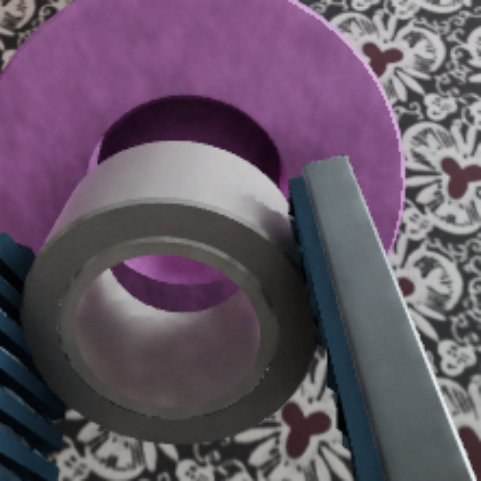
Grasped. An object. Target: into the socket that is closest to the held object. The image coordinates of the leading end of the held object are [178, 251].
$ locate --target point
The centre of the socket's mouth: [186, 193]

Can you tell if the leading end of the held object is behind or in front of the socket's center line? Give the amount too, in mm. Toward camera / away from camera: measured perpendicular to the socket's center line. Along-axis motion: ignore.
behind, 1.9 mm
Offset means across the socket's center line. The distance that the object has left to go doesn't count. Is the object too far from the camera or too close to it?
Too far from the camera, by 1.9 mm.
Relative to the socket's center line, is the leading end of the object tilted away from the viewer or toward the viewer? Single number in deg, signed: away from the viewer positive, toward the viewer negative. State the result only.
-5.5
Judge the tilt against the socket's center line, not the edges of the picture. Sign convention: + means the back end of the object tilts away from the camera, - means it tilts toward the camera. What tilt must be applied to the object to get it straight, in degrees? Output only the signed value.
-5.5
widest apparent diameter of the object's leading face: 241 px
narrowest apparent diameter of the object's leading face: 207 px
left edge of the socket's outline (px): [85, 181]
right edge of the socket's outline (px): [287, 205]
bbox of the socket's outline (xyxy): [85, 95, 287, 284]
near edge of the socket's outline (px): [197, 95]
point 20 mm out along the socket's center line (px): [180, 242]
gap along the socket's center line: 19.4 mm
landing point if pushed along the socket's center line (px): [184, 202]
